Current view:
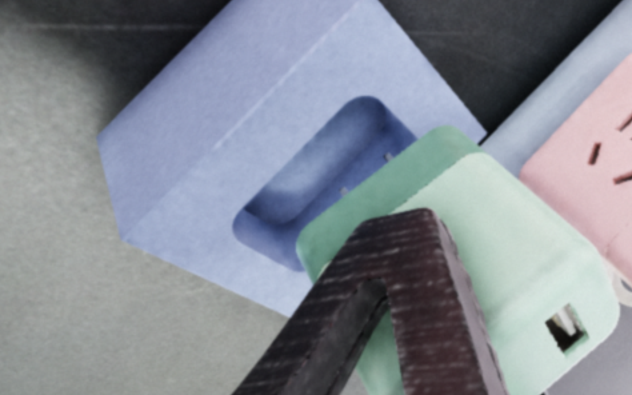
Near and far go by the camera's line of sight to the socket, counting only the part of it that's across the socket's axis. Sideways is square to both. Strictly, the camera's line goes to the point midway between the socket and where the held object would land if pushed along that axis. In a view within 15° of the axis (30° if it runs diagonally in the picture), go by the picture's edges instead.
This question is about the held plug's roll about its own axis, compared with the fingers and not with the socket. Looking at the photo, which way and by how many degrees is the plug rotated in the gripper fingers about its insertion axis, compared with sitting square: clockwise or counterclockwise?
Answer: clockwise, 2°

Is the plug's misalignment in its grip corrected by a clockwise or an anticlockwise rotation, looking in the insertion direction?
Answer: Anticlockwise

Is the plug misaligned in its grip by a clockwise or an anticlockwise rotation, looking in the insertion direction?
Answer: Clockwise

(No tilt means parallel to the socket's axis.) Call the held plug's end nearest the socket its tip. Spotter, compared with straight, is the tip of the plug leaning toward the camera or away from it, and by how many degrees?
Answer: Away from the camera, 4°

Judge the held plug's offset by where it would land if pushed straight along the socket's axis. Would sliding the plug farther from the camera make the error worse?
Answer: No

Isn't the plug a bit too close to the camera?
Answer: Yes

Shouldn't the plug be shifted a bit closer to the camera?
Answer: No

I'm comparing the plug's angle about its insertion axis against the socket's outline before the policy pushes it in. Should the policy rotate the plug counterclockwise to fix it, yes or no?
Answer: Yes.

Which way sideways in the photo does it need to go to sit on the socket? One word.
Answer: left

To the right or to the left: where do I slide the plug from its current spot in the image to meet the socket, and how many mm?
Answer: To the left, 8.0 mm

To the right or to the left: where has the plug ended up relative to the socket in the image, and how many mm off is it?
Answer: To the right, 8.0 mm
